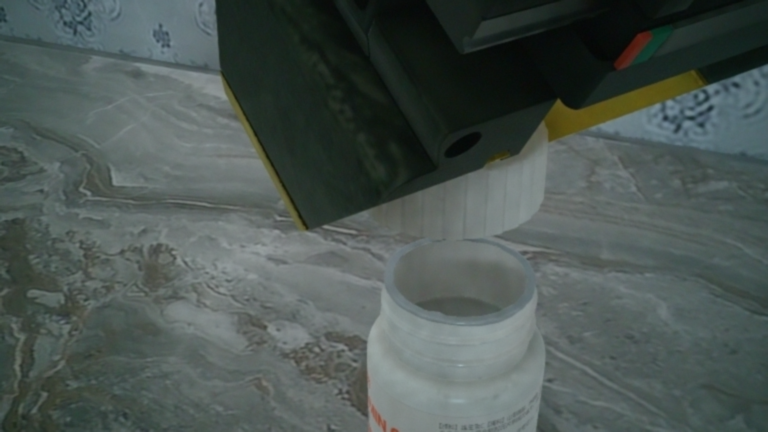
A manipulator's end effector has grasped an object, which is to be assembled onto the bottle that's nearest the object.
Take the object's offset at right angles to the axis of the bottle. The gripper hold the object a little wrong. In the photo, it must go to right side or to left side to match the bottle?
Right side
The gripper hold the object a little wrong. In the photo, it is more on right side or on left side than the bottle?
Left side
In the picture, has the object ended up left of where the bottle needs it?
Yes
